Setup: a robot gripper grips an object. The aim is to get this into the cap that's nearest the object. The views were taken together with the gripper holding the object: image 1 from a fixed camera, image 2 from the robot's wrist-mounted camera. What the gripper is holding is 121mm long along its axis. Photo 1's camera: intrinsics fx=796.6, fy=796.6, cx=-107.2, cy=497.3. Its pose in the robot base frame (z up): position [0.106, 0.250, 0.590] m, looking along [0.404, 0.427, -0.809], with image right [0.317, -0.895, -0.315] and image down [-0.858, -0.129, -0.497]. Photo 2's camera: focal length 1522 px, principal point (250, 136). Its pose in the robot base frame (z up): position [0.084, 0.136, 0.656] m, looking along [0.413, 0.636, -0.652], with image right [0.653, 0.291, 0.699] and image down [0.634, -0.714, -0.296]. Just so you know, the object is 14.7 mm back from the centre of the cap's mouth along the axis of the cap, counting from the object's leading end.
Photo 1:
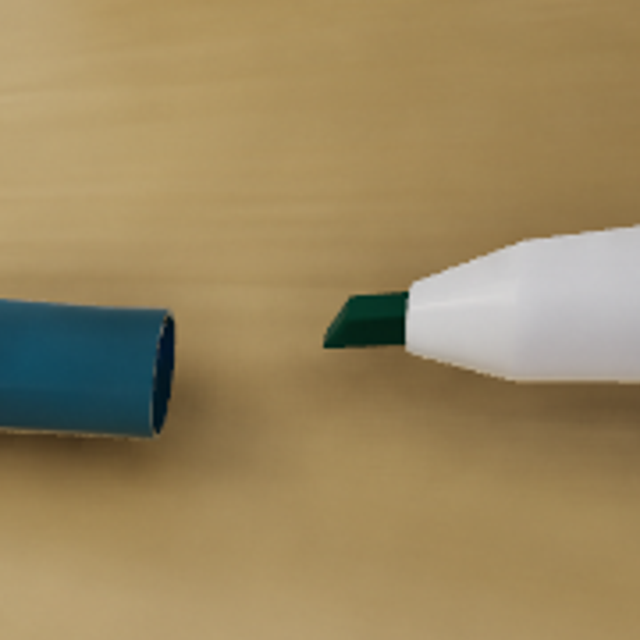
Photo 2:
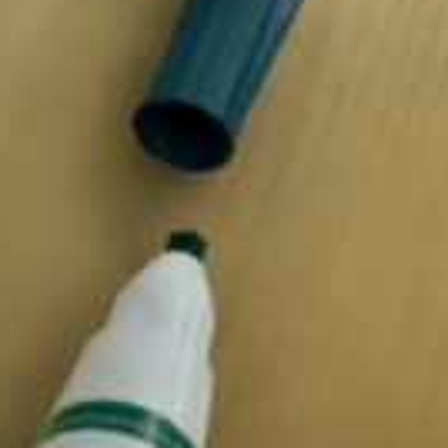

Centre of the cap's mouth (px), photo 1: (164, 375)
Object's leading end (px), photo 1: (322, 329)
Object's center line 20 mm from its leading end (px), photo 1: (583, 315)
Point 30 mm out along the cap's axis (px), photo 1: (499, 393)
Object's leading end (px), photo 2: (186, 234)
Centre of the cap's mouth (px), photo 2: (183, 136)
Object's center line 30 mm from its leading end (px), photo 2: (131, 406)
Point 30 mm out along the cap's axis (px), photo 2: (105, 311)
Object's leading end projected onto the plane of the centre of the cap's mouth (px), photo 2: (220, 151)
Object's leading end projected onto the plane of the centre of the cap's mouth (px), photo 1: (170, 325)
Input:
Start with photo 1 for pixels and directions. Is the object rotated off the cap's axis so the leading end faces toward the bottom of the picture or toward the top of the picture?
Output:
Down
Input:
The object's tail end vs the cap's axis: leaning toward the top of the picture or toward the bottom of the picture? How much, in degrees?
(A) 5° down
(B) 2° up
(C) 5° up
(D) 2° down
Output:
C
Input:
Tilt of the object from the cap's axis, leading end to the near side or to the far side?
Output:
Far side
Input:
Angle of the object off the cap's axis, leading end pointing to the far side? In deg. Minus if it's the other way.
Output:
11
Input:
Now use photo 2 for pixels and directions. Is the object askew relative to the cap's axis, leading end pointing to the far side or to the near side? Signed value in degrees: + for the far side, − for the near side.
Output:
12
